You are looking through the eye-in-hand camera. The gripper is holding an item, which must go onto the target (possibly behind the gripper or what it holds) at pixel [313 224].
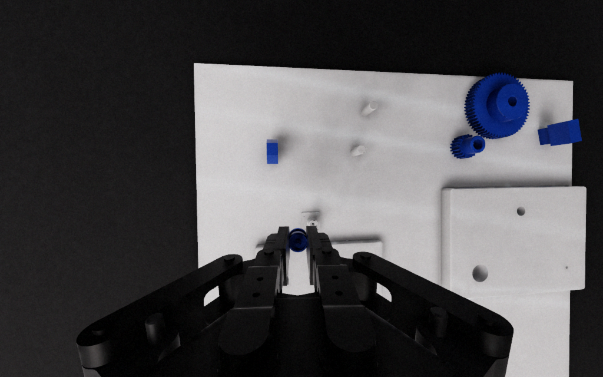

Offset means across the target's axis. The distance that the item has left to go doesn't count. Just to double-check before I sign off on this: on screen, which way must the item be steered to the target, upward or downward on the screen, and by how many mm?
Upward, 4.0 mm
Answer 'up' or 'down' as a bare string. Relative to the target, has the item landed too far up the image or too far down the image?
down
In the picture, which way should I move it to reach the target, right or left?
right
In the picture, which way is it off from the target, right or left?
left
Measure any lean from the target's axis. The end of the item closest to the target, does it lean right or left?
It leans right.
